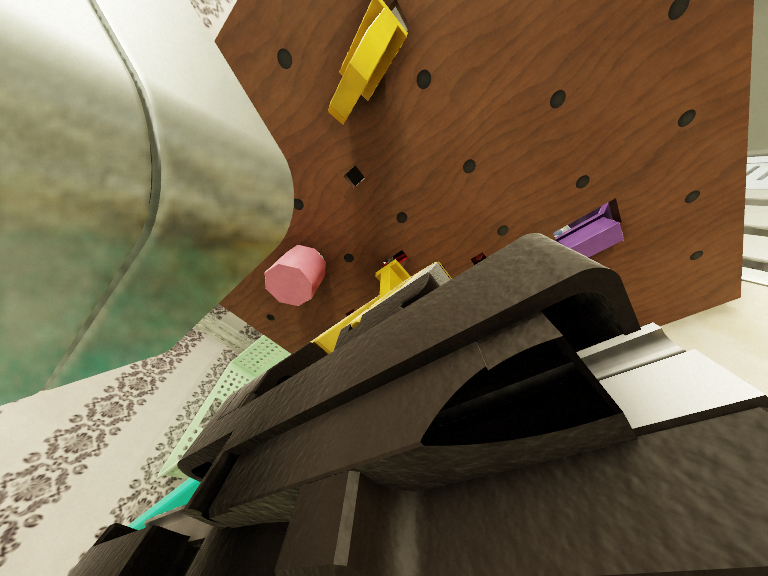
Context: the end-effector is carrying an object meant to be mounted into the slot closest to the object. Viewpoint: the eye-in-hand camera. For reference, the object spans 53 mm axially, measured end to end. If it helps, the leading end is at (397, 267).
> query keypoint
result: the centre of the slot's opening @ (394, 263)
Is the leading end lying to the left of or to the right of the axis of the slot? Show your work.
Leading end at (397, 267), slot at (394, 263)
Gap along the axis ≈ 1.1 mm
Pushed straight in, it lands at (397, 266)
Its miss has a component of 3.2 px to the right
Scale that way ≈ 1.62 px/mm
Offset = 3.2 / 1.62 = 2.0 mm
Final answer: right

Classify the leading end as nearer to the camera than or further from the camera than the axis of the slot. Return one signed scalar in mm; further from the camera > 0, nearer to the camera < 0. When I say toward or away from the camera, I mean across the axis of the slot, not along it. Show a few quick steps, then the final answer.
Leading end at (397, 267), slot at (394, 263)
Gap along the axis ≈ 1.1 mm
Pushed straight in, it lands at (397, 266)
Its miss has a component of 2.8 px further from the camera
Scale that way ≈ 1.44 px/mm
Offset = 2.8 / 1.44 = 1.9 mm
Final answer: 1.9

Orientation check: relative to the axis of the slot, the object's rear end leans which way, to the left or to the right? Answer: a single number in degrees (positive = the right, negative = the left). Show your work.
Leading end at (397, 267)
10 mm back along its center line: (398, 275)
If it were straight, that would be at (398, 275)
The difference has a component of 0.2 px to the right
At about 1.73 px/mm, that's 0.2 / 1.73 = 0.1 mm
Its rear end leans asin(0.1 / 10) = 1° that way, so its leading end points to the left
Final answer: 1
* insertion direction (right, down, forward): [0.04, -0.55, 0.84]
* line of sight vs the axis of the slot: 27°
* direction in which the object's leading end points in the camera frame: [0.02, -0.59, 0.81]
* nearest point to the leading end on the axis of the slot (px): (394, 264)
